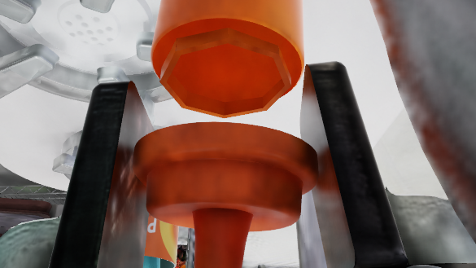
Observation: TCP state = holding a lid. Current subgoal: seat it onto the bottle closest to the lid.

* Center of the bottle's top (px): (225, 84)
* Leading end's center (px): (225, 156)
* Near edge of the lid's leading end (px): (226, 116)
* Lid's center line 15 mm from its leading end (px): (223, 235)
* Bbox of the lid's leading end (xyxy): [134, 116, 317, 183]
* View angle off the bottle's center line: 53°
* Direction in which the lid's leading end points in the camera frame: [0.03, -0.90, 0.44]
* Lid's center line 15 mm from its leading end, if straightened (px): (224, 234)
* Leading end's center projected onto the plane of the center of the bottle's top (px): (226, 78)
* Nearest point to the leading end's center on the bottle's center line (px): (223, 161)
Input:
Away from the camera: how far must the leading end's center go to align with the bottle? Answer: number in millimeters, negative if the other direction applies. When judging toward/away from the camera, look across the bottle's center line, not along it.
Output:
2.2
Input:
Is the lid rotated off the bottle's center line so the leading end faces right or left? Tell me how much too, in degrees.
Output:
0°
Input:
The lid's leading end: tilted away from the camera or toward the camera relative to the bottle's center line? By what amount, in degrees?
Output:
Toward, 5°
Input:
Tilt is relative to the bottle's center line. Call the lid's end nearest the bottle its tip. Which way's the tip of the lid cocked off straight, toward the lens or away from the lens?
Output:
Toward
